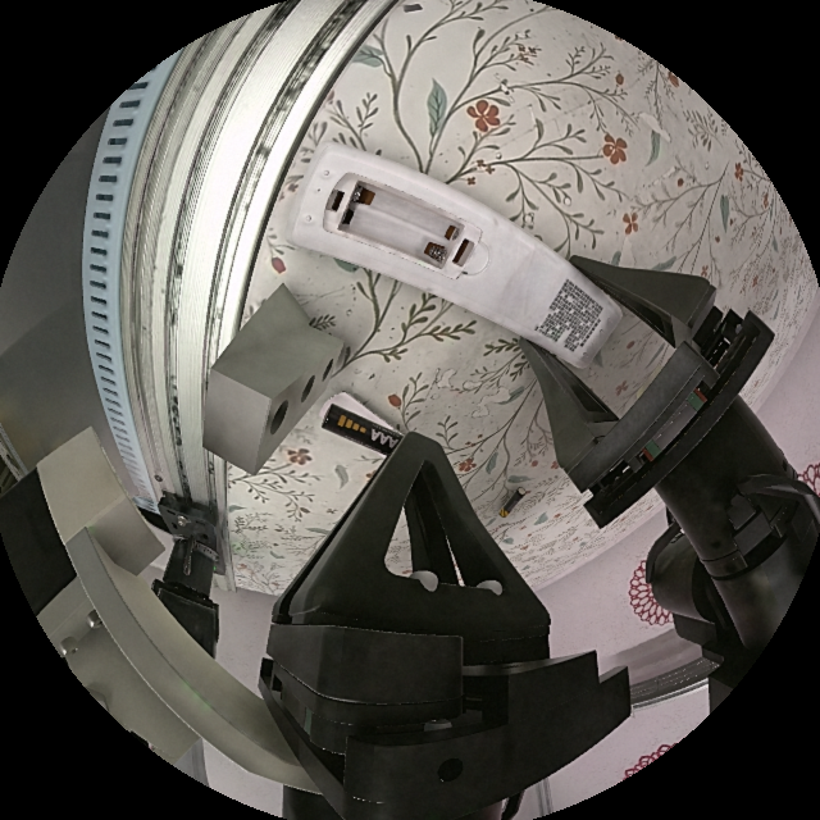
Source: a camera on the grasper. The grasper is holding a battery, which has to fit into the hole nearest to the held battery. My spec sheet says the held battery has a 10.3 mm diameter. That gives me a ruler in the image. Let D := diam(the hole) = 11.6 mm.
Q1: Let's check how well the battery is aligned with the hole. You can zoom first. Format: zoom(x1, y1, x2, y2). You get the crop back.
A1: zoom(210, 330, 410, 530)
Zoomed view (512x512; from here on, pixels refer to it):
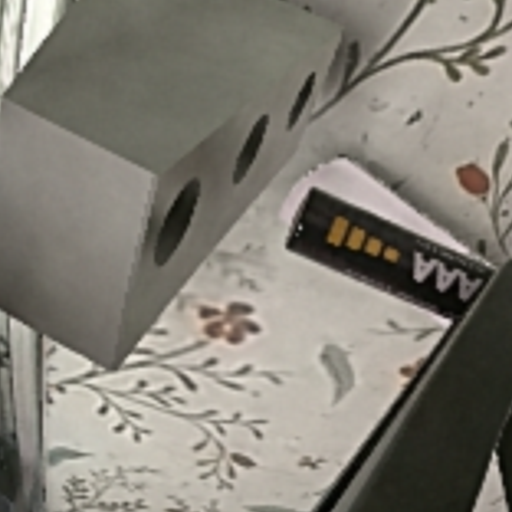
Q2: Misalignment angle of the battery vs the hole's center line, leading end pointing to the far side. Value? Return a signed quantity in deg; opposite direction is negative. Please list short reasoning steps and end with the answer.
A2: If it were straight, the battery would be seen about 83° from end-on
It's seen about 94° from end-on
Its back end leans 94 - 83 = 11° to the far side, so its leading end points to the near side
=> -11
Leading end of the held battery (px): (295, 216)
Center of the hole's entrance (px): (250, 149)
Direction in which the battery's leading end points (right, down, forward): [-0.85, -0.41, -0.32]
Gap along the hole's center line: 10.2 mm
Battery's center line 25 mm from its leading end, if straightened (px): (450, 285)
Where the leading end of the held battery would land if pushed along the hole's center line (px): (234, 187)
